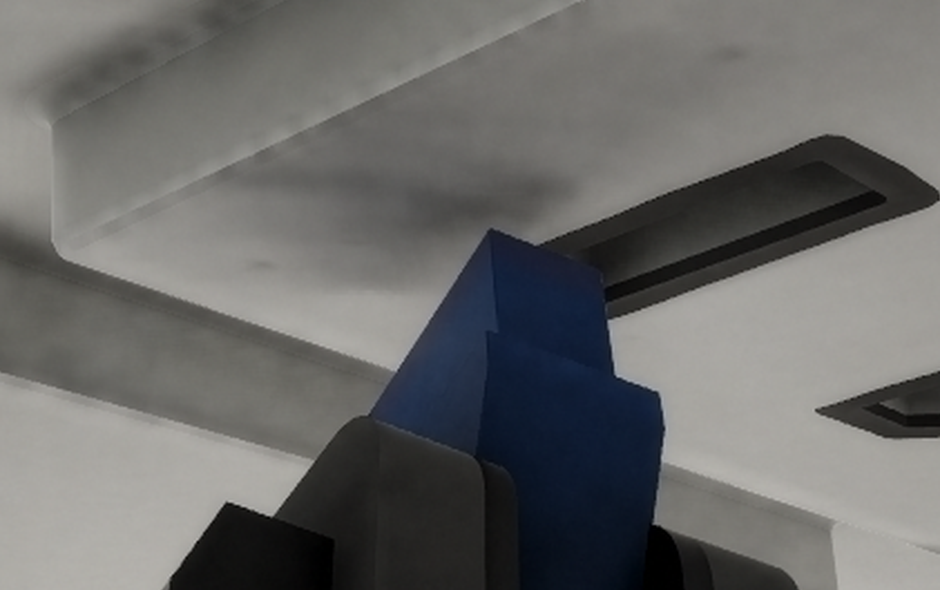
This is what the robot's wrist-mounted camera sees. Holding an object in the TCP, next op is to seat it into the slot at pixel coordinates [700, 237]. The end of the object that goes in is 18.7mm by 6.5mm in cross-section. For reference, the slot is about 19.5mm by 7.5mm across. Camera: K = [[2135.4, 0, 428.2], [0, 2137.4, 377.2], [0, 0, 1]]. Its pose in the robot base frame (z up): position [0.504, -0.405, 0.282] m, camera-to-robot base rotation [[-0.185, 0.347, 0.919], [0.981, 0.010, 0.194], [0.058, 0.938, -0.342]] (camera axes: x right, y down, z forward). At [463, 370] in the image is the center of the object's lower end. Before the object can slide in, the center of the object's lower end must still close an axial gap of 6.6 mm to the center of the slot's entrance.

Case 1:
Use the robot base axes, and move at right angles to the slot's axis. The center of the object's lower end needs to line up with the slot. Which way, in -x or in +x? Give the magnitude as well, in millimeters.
3.1 mm -x

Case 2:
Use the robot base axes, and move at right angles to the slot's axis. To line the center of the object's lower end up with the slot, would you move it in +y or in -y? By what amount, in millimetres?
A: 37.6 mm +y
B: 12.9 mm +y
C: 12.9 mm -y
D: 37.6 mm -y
B

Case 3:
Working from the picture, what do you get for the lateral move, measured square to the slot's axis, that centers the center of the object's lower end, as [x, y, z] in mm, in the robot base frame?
[-3.1, 12.9, 0.0]

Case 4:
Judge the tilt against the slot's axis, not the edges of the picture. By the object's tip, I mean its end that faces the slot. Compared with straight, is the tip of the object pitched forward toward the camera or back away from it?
The tip is pitched back away from the camera.

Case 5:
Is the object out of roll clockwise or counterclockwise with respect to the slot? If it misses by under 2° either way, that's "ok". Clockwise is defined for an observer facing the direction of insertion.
Counterclockwise

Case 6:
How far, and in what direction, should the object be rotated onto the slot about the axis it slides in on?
21.7 degrees clockwise

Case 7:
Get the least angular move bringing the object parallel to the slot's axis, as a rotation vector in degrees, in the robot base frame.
[-7, 26, 0]

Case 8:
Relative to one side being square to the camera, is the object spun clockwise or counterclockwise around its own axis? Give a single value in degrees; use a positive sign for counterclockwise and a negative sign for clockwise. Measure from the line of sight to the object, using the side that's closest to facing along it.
-29.0

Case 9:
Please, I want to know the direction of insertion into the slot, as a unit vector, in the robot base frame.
[0.00, 0.00, -1.00]
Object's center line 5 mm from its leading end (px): [467, 436]
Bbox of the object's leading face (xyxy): [335, 226, 602, 498]
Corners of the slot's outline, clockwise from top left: [516, 273], [819, 157], [894, 200], [597, 306]
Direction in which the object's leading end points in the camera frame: [-0.02, -0.68, 0.73]
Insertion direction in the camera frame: [-0.06, -0.94, 0.34]
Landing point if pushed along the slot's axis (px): [456, 255]
